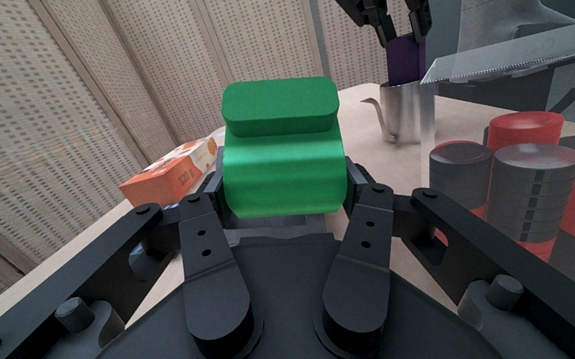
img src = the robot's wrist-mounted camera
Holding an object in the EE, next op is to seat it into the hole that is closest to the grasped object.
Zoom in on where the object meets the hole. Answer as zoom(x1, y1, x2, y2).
zoom(200, 70, 420, 290)
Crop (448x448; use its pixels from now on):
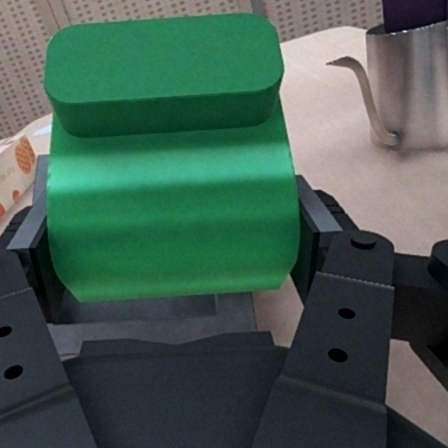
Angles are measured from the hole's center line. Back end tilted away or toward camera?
toward
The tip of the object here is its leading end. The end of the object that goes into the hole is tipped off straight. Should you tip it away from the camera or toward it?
toward
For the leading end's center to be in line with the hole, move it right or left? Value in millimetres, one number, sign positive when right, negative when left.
-16.3
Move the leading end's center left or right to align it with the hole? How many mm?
Left, 16.3 mm
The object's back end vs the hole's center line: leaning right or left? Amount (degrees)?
Left, 2 degrees
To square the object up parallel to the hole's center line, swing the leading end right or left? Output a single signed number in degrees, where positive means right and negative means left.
-2
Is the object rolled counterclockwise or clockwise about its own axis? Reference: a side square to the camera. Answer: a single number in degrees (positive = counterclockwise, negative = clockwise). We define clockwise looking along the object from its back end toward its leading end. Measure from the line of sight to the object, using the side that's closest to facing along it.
-2
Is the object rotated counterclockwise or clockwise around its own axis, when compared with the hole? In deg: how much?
0 degrees
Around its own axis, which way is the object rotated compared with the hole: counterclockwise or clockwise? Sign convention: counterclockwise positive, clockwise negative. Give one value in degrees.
0
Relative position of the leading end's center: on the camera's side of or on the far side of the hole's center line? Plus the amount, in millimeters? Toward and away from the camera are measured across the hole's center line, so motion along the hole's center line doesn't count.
Camera's side, 5.6 mm
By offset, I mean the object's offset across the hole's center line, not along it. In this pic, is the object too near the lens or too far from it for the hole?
Too near
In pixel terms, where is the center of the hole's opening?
(135, 244)
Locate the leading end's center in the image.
(174, 206)
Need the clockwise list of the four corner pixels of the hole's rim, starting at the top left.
(62, 184), (204, 176), (219, 314), (52, 325)
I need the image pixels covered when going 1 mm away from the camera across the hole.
2.2
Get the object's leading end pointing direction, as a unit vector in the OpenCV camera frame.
[0.03, 0.43, 0.90]
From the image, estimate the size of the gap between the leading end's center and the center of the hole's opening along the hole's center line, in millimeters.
36.1 mm
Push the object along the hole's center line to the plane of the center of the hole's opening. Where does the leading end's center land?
(175, 251)
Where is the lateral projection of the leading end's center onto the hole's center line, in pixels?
(124, 198)
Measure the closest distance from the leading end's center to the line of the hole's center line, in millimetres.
17.2 mm
